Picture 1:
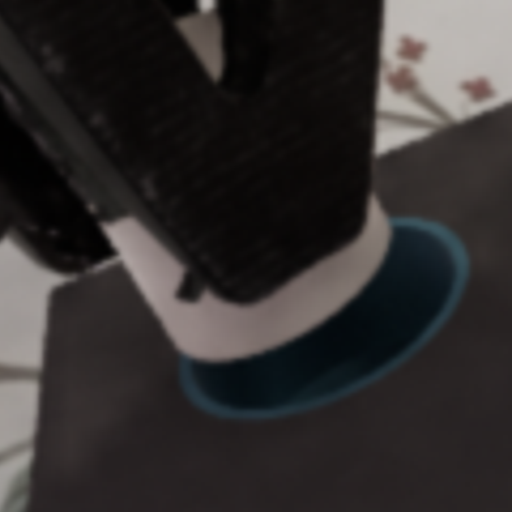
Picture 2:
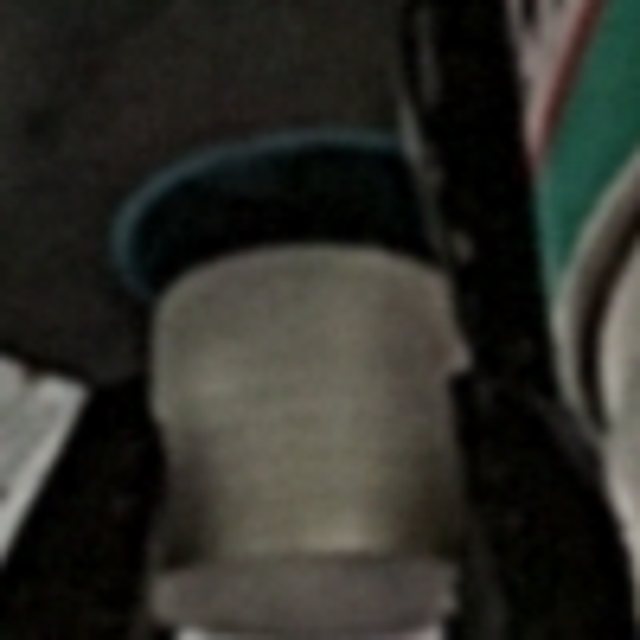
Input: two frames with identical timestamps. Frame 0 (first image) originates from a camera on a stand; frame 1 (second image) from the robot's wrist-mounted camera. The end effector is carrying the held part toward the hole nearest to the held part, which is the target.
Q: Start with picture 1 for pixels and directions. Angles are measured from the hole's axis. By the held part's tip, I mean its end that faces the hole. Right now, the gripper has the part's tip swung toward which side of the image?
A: Right

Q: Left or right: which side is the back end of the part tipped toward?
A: Left

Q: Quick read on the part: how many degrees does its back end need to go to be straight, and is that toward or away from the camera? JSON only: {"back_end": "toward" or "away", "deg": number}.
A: {"back_end": "toward", "deg": 2}

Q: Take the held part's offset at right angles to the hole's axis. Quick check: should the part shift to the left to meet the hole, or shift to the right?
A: It should shift to the right.

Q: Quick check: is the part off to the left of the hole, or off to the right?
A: It's off to the left.

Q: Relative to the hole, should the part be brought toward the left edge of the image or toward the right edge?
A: It should be brought toward the right edge.
